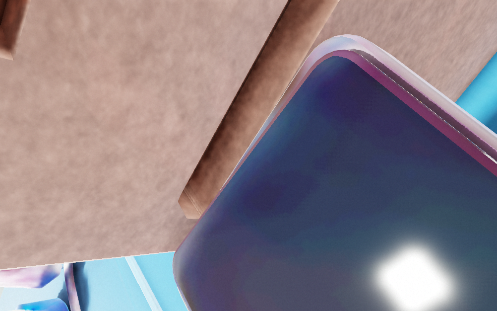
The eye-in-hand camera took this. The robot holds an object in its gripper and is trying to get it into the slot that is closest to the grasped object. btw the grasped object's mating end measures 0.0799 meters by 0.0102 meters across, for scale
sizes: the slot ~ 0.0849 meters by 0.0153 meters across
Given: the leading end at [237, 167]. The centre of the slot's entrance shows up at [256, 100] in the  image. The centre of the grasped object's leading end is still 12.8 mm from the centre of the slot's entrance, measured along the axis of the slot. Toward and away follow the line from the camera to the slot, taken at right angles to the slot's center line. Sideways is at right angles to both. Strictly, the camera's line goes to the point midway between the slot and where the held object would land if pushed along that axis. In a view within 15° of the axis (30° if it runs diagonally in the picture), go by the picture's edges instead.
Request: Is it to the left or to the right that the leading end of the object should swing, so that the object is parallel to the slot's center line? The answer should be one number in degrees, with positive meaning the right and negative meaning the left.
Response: -3

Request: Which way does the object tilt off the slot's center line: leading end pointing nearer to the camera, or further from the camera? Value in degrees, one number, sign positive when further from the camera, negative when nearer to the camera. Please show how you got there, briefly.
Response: Leading end at [237, 167]
30 mm back along its center line: [314, 271]
If it were straight, that would be at [317, 264]
The difference has a component of 4.6 px further from the camera
At about 1.69 px/mm, that's 4.6 / 1.69 = 2.7 mm
Its rear end leans asin(2.7 / 30) = 5° that way, so its leading end points nearer to the camera
Final answer: -5

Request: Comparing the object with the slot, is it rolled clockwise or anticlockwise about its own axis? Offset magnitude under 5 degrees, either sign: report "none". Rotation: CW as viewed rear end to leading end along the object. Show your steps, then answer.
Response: Across its leading end, its midline runs from [176, 255] to [322, 43]
Matched to the slot, that would run from [172, 256] to [325, 44]
So it's rolled about 2° anticlockwise
Final answer: none
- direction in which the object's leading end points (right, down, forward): [-0.53, -0.68, 0.51]
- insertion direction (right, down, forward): [-0.54, -0.60, 0.59]
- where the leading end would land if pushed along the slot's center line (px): [211, 137]
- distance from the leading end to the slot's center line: 15.1 mm
